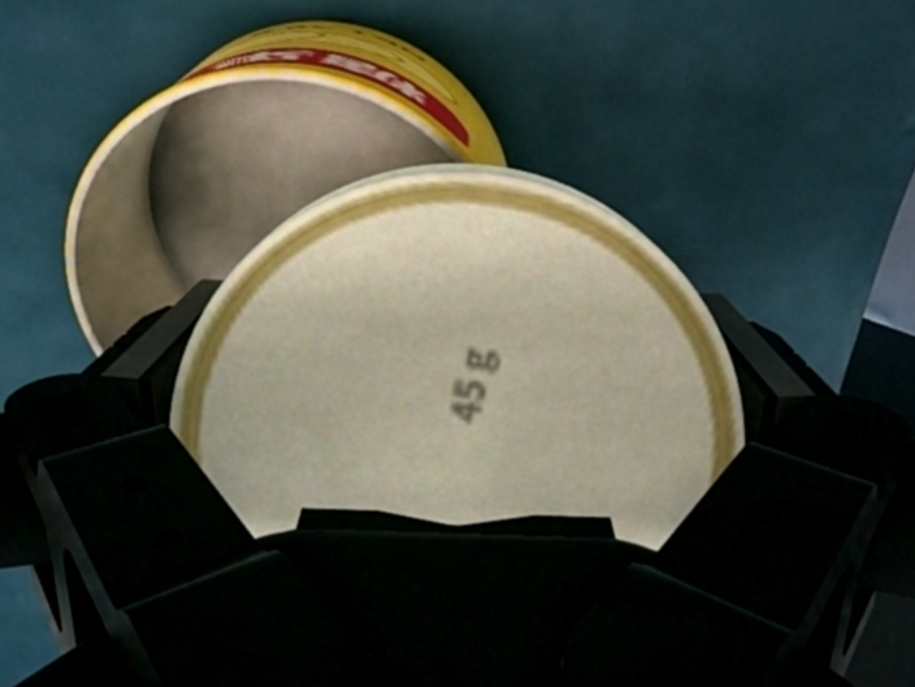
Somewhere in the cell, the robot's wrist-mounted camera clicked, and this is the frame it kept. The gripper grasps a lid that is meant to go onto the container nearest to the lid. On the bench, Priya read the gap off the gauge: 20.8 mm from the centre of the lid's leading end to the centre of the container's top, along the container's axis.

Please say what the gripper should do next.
Swing the lid's rear end 14 degrees away from the viewer, pivoting on its leading end. Move the lid 29 mm to the left and 3 mm toward the viewer. Then guide it straight on.
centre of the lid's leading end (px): x=456, y=431
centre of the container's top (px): x=291, y=293
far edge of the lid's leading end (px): x=393, y=663
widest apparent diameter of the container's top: 461 px
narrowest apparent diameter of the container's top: 398 px
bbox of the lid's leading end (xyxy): [189, 164, 725, 669]
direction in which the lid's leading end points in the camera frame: [0.01, -0.20, 0.98]
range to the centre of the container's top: 14.5 cm
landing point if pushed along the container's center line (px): x=461, y=352
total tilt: 14 degrees
